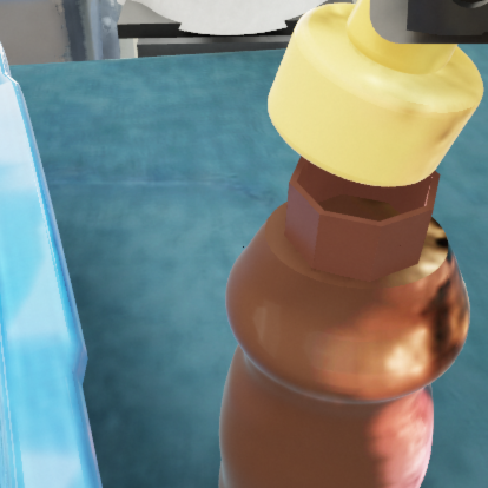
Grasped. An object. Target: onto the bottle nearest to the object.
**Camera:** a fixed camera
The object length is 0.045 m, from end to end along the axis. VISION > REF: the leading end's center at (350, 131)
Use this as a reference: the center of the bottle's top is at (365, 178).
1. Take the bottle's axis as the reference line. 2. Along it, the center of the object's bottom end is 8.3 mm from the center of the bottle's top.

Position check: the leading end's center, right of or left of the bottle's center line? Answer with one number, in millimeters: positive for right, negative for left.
-4.3

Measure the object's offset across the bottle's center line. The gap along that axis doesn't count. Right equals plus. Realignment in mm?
4.3 mm
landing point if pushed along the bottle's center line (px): (344, 165)
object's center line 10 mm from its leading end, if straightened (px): (356, 85)
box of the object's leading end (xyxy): [265, 80, 434, 190]
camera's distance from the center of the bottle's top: 14.3 cm

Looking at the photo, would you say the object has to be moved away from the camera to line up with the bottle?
No

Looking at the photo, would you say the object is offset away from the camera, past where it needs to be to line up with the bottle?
Yes
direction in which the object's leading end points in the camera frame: [-0.20, 0.67, 0.72]
